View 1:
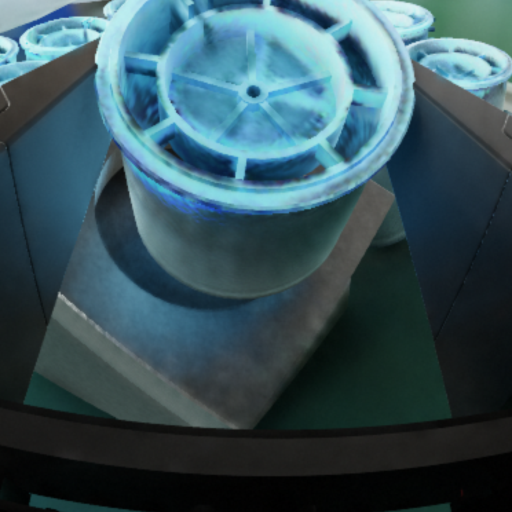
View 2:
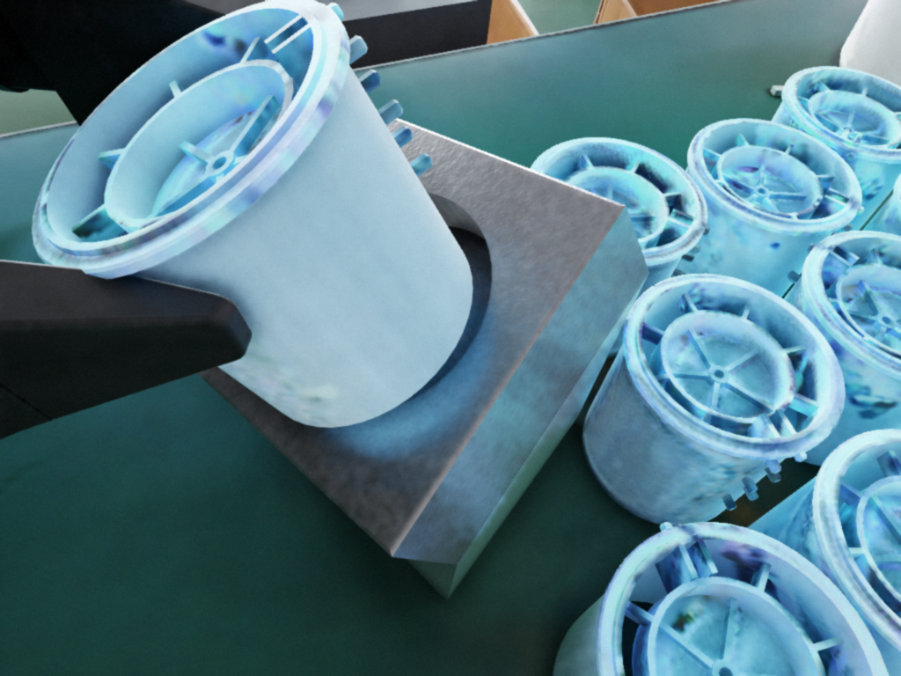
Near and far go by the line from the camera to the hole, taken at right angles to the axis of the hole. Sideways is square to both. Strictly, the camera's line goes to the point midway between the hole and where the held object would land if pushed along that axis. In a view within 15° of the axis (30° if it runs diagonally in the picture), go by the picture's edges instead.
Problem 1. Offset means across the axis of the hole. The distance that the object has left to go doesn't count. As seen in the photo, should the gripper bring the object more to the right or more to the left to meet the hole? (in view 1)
It should bring it more to the left.
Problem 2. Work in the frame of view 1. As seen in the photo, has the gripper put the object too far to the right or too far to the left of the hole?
It has put it too far to the right.
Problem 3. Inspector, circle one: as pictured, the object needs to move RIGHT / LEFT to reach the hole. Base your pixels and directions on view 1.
Left
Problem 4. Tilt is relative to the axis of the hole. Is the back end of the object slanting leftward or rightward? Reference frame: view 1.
It slants leftward.
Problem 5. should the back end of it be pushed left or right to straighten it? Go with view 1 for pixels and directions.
right
